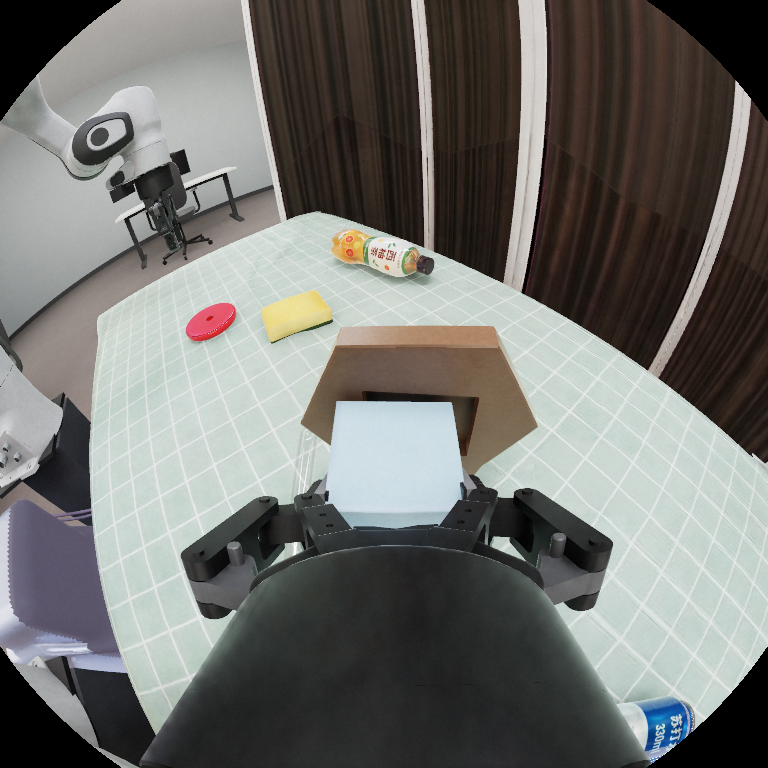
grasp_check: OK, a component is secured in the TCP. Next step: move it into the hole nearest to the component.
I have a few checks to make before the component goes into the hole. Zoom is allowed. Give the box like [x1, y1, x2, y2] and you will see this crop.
[290, 300, 590, 600]
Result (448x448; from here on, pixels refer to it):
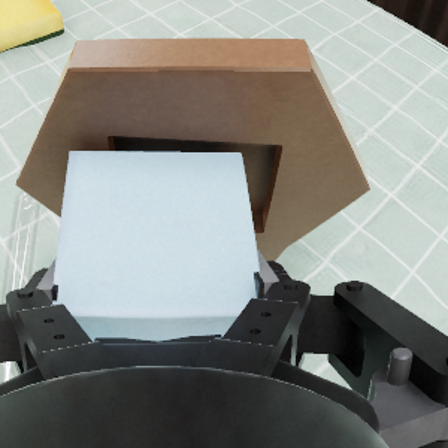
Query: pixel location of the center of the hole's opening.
(191, 191)
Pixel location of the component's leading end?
(155, 201)
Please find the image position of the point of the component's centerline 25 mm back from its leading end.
(155, 251)
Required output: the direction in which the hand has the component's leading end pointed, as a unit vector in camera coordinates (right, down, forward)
[0.01, -0.71, 0.71]
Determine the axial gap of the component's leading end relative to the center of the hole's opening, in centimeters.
0.41
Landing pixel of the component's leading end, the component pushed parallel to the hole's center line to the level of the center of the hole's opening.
(155, 194)
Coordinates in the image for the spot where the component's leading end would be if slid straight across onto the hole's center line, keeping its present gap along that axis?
(191, 199)
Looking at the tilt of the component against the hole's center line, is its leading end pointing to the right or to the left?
Left
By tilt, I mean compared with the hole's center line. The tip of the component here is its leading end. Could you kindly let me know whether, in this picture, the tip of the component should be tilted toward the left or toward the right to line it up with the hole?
The tip should be tilted toward the right.
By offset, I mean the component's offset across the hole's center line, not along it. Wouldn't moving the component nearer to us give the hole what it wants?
Yes
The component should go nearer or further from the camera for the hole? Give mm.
Nearer, 3.7 mm.
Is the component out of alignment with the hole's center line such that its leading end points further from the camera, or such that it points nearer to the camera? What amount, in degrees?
3° further
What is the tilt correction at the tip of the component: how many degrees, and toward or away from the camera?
3° toward the camera
